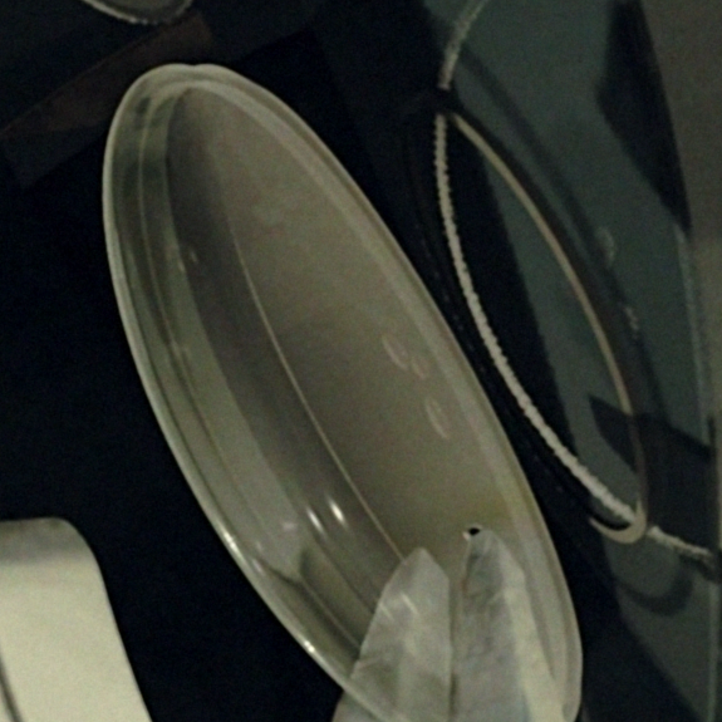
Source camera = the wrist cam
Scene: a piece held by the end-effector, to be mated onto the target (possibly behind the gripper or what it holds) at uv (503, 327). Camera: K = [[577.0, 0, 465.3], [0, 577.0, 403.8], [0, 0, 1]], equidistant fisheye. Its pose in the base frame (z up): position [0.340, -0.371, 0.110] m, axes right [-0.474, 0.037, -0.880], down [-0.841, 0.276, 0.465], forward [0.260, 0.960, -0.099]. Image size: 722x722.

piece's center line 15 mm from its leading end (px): (397,389)
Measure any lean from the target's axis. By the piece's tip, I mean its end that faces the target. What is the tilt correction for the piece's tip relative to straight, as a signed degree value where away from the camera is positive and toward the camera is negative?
+14°
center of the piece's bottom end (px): (431,370)
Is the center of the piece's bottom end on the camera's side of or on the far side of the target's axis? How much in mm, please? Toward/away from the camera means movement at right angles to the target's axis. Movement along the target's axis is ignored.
Unclear from this view: probably between 7.0 mm to the camera's side and 3.0 mm to the far side. A closer look or another angle would help.
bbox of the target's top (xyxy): [394, 96, 648, 543]
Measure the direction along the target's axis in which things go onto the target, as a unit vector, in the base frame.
[0.00, 0.00, -1.00]
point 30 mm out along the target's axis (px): (433,363)
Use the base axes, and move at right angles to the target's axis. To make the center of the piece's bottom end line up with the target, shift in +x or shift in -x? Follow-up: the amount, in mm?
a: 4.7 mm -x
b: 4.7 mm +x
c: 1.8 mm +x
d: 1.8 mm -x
c
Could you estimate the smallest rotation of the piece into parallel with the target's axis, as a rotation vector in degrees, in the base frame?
[14, -3, 0]
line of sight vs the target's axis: 78°
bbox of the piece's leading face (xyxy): [205, 74, 583, 706]
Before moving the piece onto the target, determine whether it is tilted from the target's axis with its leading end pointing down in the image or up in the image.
up
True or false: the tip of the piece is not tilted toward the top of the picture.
False
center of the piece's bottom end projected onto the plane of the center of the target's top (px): (505,332)
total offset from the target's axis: 2.0 mm
